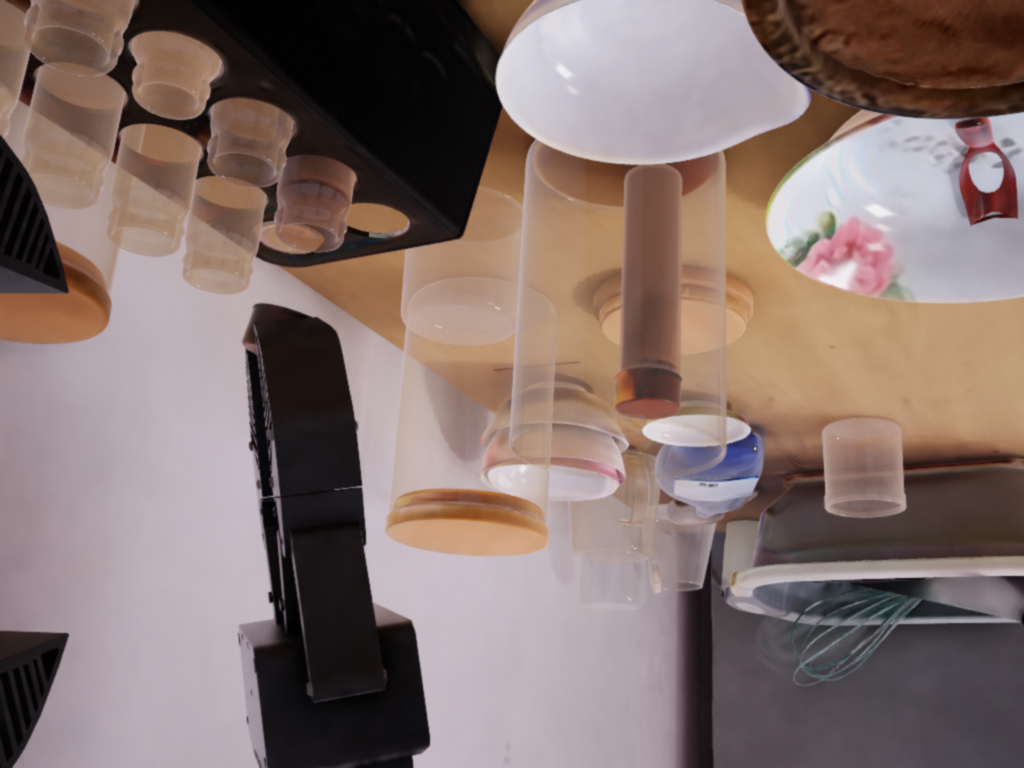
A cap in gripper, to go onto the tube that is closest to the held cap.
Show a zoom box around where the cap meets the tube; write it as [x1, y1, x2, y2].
[160, 150, 390, 380]
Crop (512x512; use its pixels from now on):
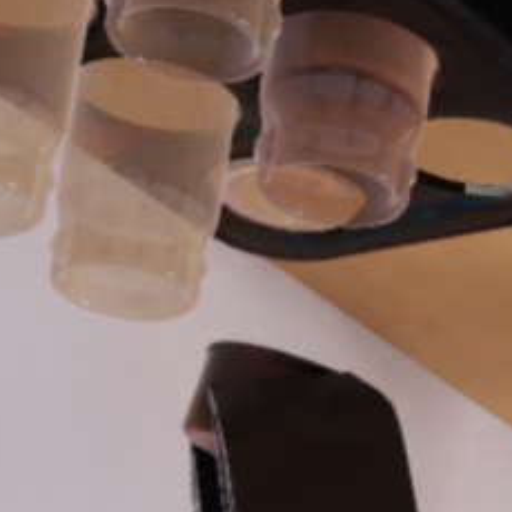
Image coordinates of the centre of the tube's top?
[331, 195]
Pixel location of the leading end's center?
[298, 377]
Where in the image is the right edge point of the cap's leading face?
[388, 407]
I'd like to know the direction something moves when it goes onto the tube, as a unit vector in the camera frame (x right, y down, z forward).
[0.06, -0.94, 0.34]
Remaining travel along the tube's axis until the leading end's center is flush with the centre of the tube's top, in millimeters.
35.7 mm
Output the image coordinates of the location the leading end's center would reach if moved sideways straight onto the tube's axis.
[305, 387]
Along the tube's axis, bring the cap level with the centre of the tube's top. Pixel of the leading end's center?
[324, 183]
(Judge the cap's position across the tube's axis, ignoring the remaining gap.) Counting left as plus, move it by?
-1.4 mm
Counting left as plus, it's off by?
1.4 mm
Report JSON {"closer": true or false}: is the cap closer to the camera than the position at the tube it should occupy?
{"closer": true}
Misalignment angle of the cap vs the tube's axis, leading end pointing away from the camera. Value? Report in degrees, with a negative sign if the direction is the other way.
-10
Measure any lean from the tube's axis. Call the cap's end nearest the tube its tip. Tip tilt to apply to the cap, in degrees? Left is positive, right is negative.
+11°
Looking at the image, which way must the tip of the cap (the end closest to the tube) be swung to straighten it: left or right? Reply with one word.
left
